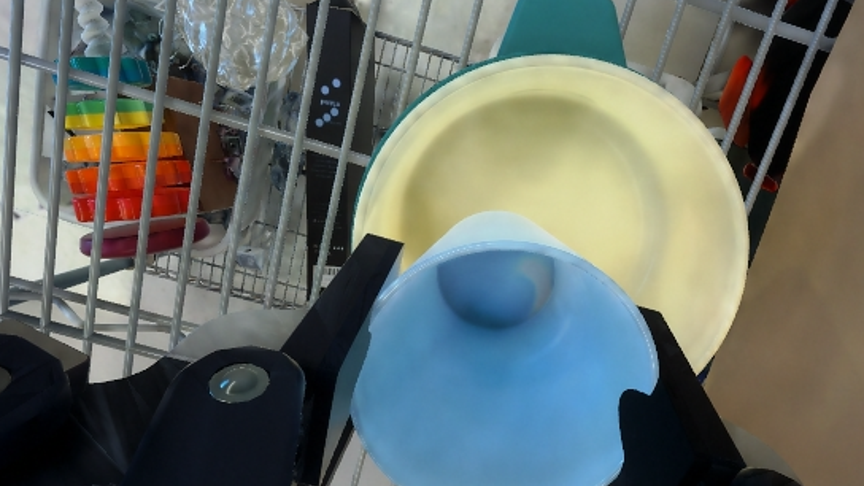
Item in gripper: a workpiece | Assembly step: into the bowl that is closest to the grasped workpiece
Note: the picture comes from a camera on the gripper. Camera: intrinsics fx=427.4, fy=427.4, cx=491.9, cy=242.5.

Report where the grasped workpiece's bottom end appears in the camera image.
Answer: (496, 271)
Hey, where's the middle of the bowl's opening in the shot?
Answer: (550, 268)
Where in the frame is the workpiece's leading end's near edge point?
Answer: (478, 212)
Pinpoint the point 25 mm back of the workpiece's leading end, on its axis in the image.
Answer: (497, 300)
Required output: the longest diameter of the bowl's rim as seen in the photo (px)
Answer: 382
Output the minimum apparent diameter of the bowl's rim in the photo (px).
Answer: 368
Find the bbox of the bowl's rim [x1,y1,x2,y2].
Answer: [360, 66, 741, 435]
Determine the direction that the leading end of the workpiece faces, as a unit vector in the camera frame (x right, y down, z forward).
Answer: [-0.01, -0.22, 0.97]
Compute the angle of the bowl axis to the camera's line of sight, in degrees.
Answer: 18
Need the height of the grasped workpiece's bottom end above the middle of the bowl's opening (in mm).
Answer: 2
